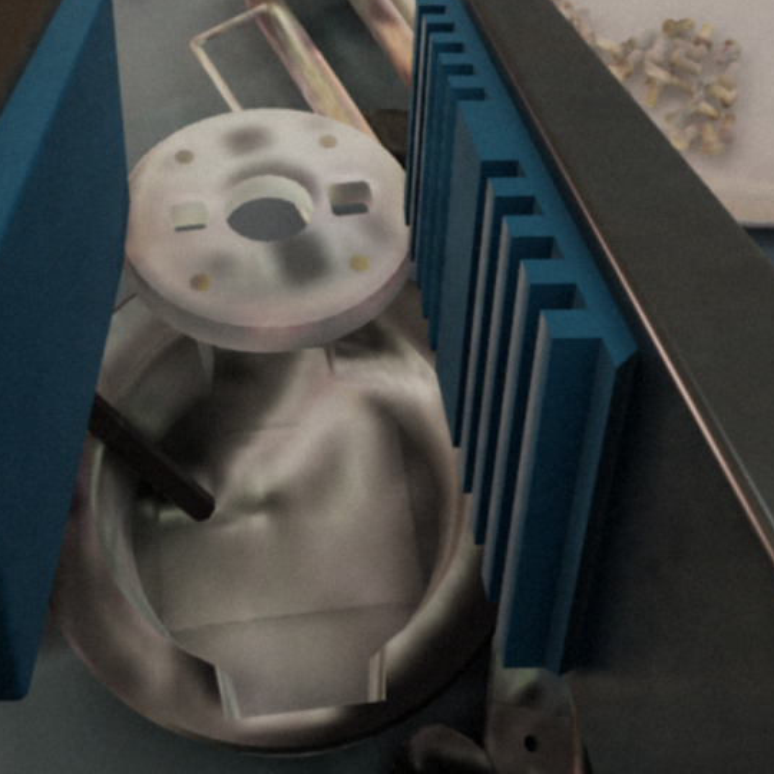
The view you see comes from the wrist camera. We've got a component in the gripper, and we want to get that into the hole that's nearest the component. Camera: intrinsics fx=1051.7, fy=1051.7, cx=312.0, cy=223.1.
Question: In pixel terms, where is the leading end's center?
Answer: (268,229)

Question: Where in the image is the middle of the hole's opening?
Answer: (280,470)

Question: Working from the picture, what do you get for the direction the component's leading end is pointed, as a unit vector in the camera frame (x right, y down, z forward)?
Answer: [-0.02, 0.66, 0.75]

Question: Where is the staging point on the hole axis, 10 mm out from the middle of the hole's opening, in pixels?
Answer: (278,442)

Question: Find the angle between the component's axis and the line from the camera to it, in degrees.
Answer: 41.3°

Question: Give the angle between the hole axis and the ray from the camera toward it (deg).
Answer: 14.3°

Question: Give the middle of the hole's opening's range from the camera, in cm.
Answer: 10.8 cm

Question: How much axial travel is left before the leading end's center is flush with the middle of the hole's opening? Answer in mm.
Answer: Hard to tell when looking along the axis: about 19 to 31 mm. A look from the side would help.

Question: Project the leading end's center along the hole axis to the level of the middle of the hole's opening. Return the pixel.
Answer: (275,330)

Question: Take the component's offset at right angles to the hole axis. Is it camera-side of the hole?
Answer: No.

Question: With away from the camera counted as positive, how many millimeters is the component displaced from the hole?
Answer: 15 mm

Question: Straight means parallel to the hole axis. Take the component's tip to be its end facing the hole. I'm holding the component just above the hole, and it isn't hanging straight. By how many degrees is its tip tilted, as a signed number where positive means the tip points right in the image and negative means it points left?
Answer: -2.1°

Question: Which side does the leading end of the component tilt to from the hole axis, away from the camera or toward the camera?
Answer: toward

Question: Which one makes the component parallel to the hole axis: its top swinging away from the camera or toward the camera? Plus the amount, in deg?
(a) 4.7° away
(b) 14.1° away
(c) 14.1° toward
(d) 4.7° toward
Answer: c
